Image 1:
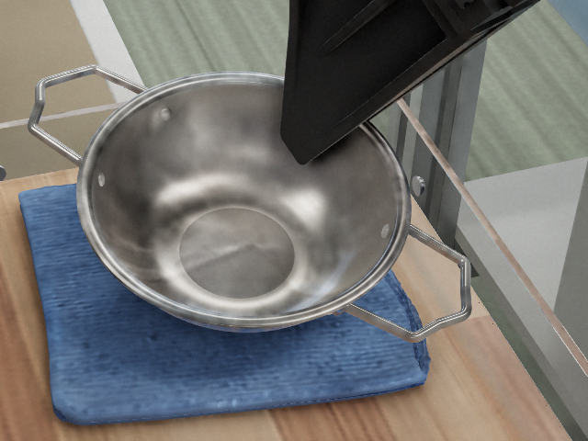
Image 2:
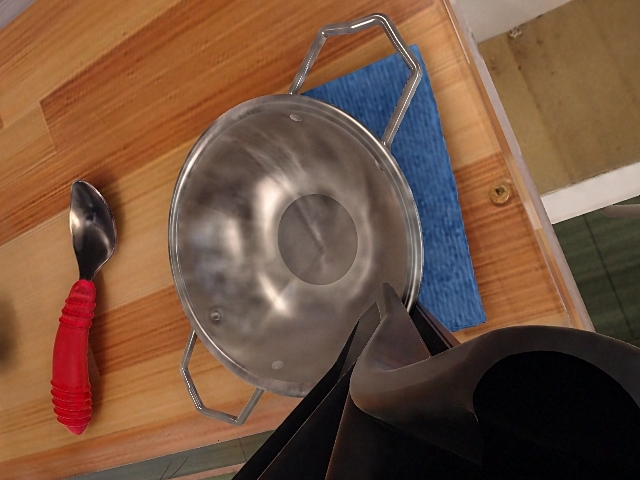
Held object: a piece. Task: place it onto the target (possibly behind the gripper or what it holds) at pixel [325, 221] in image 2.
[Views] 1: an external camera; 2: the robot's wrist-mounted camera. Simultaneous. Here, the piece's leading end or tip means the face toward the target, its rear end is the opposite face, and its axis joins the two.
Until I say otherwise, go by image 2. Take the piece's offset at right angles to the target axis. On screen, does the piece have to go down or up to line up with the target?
Up

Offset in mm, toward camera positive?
-1.1 mm

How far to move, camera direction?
1.1 mm toward the camera.

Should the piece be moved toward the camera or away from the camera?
toward the camera

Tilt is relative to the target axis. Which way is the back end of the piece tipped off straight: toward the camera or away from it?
The back end is tipped away from the camera.
